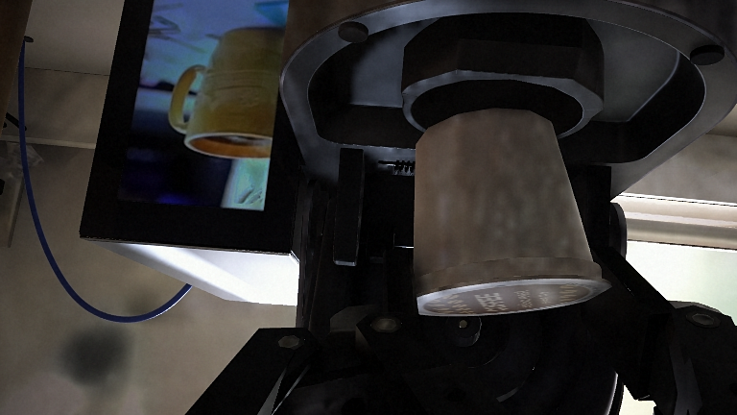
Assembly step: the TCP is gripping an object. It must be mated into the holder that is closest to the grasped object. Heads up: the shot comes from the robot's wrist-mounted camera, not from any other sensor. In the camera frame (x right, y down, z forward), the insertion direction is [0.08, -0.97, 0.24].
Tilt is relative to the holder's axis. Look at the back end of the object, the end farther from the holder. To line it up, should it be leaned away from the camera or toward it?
Away

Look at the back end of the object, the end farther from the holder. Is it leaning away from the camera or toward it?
Toward it

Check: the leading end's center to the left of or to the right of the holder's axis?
left

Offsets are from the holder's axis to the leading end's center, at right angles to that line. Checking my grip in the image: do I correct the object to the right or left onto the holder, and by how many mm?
Right, 3 mm

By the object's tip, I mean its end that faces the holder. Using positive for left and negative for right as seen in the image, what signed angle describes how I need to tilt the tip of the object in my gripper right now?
-9°

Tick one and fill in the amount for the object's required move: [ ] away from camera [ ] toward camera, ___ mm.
Away from camera, 2 mm

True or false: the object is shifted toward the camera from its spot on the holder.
True

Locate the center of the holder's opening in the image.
(494,114)

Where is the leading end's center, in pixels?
(483,137)

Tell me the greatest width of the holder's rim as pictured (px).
171 px

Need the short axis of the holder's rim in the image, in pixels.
66 px

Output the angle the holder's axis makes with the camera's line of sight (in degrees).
67°

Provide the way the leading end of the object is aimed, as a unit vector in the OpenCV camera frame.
[-0.06, -0.95, 0.31]

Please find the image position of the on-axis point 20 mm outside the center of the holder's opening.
(492,183)

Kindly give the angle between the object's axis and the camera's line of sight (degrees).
67°

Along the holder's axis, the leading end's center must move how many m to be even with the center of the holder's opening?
0.008 m

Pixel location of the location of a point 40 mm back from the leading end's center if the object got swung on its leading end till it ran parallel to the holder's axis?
(478,285)

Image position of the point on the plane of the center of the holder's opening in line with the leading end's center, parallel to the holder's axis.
(484,111)
